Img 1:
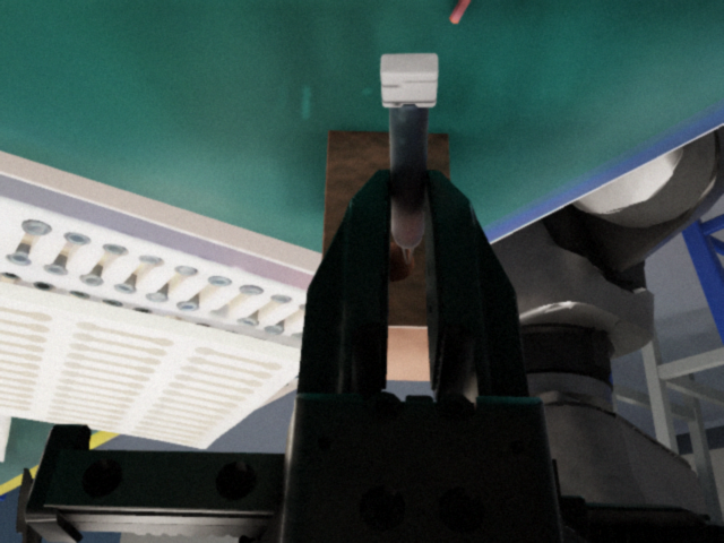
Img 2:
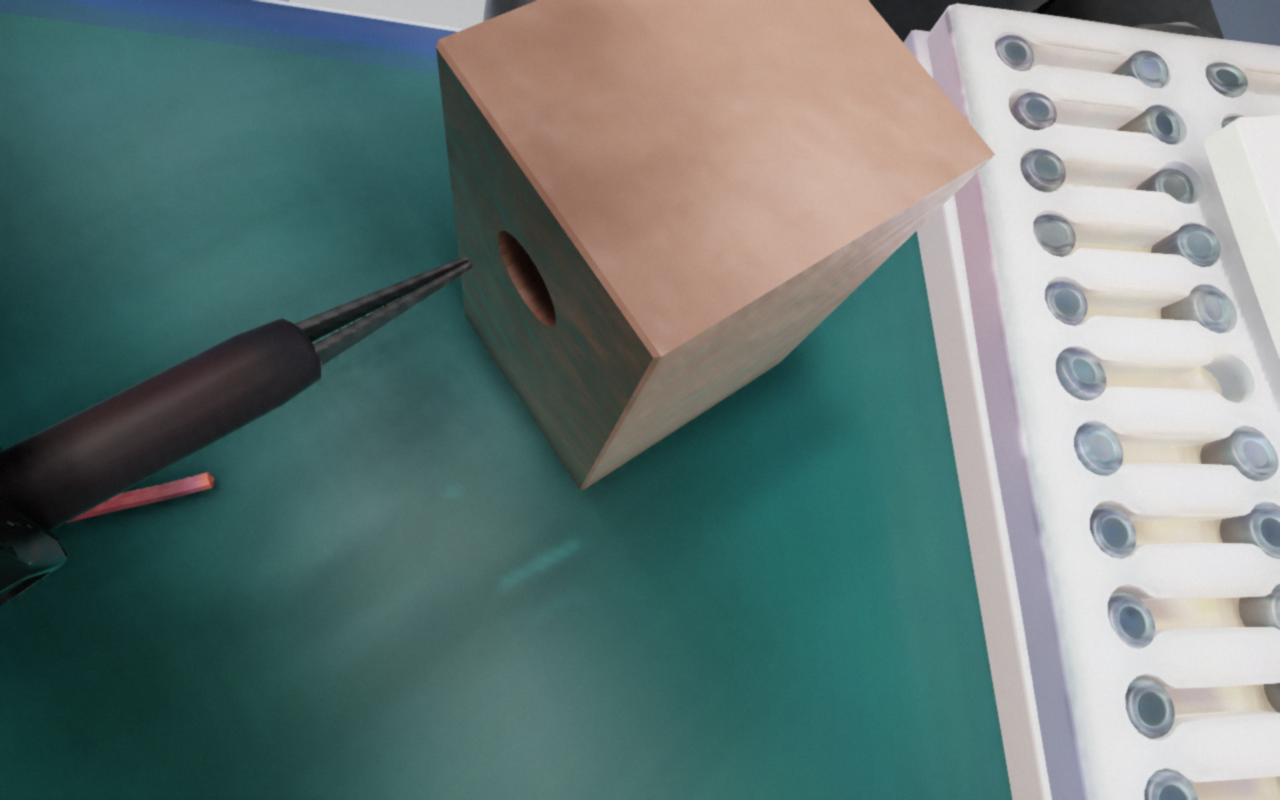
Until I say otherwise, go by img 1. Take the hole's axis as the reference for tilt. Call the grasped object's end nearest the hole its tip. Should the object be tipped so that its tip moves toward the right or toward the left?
Its tip should move toward the left.
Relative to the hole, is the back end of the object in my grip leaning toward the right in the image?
No
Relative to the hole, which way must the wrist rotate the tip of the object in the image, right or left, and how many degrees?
Left, 3 degrees
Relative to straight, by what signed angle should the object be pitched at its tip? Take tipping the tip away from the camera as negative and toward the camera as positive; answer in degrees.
+9°
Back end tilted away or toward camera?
toward
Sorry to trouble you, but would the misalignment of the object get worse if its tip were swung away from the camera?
Yes
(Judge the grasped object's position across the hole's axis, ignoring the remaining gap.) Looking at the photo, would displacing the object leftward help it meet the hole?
Yes
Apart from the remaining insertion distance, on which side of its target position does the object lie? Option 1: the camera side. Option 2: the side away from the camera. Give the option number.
1
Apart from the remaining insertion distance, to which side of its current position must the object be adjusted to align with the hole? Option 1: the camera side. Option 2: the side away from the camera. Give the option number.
2
